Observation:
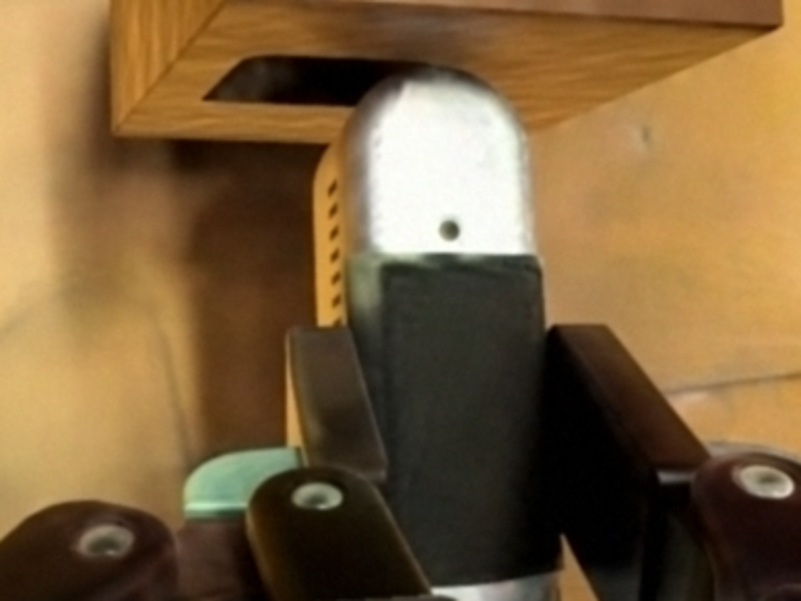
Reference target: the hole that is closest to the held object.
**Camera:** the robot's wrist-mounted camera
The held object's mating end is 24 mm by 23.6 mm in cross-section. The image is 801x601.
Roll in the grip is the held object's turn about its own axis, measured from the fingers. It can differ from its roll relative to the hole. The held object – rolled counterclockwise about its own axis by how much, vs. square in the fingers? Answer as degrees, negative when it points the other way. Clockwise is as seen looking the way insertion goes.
-5
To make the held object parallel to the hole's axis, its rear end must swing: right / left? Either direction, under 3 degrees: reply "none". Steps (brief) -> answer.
Leading end at (413, 89)
50 mm back along its center line: (435, 478)
If it were straight, that would be at (426, 478)
The difference has a component of 7.4 px right
At about 8.09 px/mm, that's 7.4 / 8.09 = 0.9 mm
Its rear end leans asin(0.9 / 50) = 1° that way, so its leading end points left
So: none
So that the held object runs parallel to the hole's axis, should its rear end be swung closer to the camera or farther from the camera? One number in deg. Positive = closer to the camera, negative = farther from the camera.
-5
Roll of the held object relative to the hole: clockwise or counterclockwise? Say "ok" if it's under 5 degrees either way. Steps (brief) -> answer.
Across its leading end, its midline runs from (370, 89) to (457, 90)
Matched to the hole, that would run from (371, 87) to (455, 92)
So it's rolled about 8° counterclockwise
So: Counterclockwise
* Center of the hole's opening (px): (314, 83)
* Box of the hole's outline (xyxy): [197, 53, 445, 108]
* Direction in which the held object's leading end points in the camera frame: [-0.03, -0.98, 0.18]
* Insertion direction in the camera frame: [-0.02, -1.00, 0.09]
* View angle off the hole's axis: 76 degrees
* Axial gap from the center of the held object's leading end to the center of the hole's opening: 2.1 mm
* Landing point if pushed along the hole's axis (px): (413, 74)
